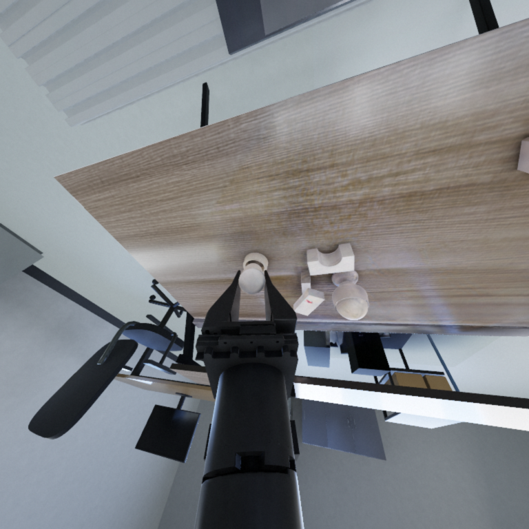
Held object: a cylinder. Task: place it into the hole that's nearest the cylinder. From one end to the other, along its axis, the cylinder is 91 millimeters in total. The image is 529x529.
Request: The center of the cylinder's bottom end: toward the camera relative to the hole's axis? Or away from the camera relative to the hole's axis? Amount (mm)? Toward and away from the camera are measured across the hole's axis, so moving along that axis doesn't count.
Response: Unclear from this view: somewhere between 5.0 mm toward and 6.0 mm away. A closer look or another angle would help.
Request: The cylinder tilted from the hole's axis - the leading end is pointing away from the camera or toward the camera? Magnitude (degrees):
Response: away, 43°
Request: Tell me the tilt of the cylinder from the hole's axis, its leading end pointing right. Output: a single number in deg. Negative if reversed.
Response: -1
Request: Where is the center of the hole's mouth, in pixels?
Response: (254, 267)
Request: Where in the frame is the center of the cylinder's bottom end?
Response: (253, 272)
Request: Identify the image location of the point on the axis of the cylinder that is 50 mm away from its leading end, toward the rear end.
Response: (252, 276)
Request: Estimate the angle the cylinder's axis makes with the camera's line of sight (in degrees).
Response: 6°
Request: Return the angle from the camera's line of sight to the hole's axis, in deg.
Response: 47°
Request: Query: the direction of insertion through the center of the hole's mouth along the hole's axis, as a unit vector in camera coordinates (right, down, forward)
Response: [0.15, -0.70, 0.70]
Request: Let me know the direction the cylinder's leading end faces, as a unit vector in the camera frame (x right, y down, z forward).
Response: [-0.06, -0.07, 1.00]
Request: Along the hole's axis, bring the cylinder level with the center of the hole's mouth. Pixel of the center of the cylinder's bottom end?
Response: (254, 266)
